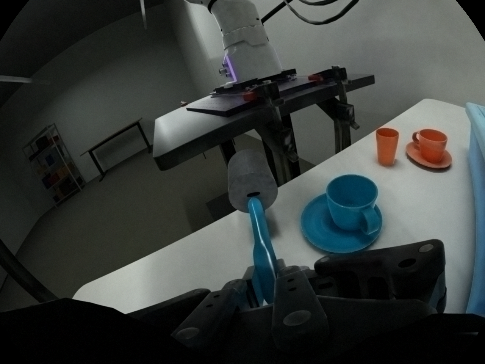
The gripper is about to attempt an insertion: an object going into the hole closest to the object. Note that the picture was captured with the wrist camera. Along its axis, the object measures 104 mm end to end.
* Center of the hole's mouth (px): (253, 194)
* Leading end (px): (252, 198)
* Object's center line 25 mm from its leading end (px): (257, 220)
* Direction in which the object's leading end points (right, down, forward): [-0.13, -0.67, 0.73]
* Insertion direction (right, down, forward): [-0.07, -0.51, 0.85]
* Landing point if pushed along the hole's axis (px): (251, 193)
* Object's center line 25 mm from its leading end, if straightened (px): (256, 216)

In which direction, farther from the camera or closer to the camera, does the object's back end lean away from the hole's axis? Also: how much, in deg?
12 degrees farther

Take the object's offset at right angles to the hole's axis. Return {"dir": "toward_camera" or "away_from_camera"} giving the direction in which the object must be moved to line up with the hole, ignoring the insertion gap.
{"dir": "away_from_camera"}

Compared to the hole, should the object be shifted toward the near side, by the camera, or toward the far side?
Toward the far side, 2 mm.

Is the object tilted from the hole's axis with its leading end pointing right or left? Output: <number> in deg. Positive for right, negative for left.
-1

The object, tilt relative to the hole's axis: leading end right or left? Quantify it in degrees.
1 degree left
